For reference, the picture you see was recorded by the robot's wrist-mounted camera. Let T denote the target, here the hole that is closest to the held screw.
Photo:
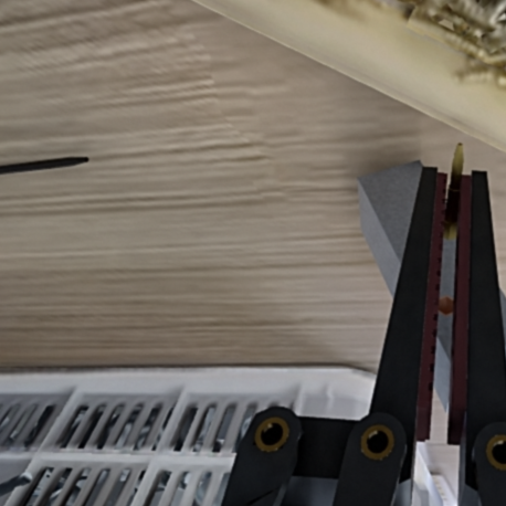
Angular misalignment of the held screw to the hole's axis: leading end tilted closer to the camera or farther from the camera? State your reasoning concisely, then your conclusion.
If it were straight, the held screw would be seen about 38° from end-on
It's seen about 54° from end-on
Its tail end leans 54 - 38 = 16° farther from the camera, so its leading end points closer to the camera
Answer: closer

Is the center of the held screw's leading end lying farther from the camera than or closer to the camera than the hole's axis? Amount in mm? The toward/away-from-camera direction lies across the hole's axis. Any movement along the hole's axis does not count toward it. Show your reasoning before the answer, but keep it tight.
Leading end at (449,234), hole at (446,305)
Gap along the axis ≈ 31.7 mm
Pushed straight in, it lands at (442,287)
Its miss has a component of 17.5 px farther from the camera
Scale that way ≈ 2.4 px/mm
Offset = 17.5 / 2.4 = 7.3 mm
Answer: 7.3 mm farther

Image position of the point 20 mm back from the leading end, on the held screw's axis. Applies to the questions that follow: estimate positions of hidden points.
(455,181)

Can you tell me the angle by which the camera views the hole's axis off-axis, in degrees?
31

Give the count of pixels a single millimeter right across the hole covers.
2.8
